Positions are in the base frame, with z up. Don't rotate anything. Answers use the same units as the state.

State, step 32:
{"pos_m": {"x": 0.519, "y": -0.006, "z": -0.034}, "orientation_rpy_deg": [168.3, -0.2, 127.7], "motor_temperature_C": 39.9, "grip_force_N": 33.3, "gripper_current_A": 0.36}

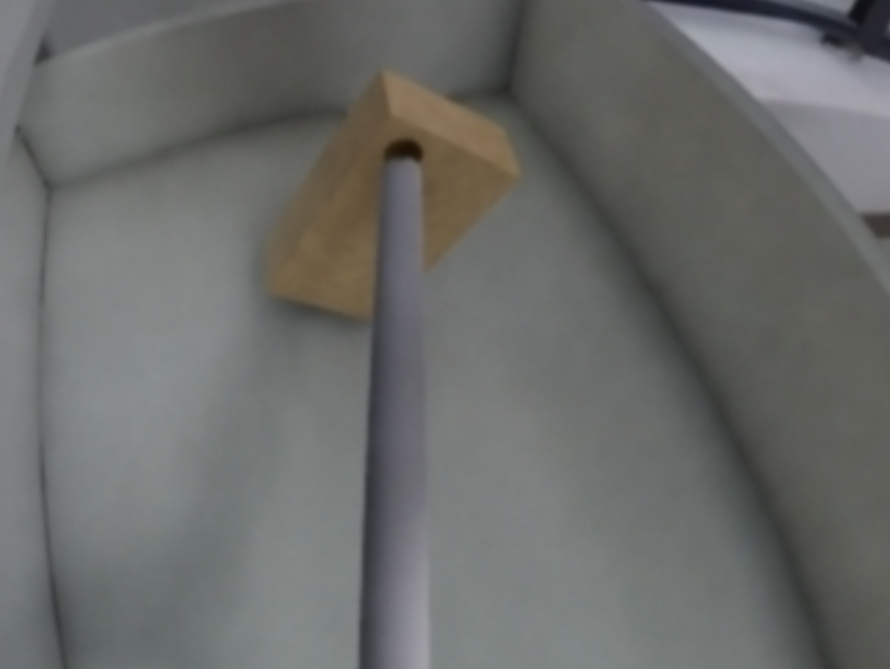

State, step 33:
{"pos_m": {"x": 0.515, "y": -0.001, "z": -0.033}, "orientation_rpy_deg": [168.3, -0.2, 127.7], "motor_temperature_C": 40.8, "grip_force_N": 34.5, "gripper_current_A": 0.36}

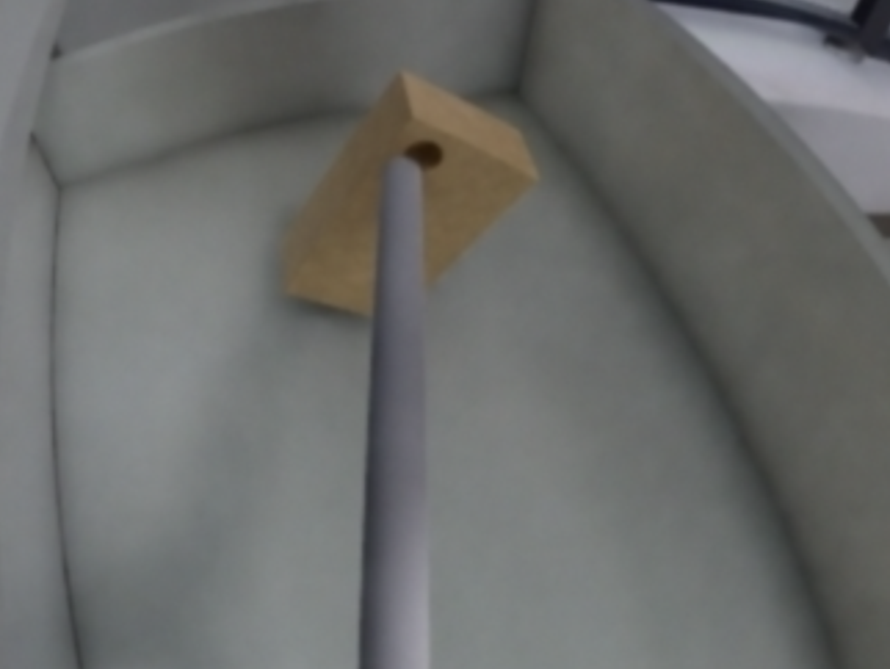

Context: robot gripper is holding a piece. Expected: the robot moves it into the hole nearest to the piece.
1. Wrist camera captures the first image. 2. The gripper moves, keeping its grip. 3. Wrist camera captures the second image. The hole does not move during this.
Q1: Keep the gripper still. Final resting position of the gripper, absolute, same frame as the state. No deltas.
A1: {"x": 0.515, "y": -0.001, "z": -0.033}
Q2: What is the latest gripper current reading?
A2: 0.36 A
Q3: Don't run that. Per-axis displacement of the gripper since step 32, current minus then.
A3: {"x": -0.004, "y": 0.005, "z": 0.001}
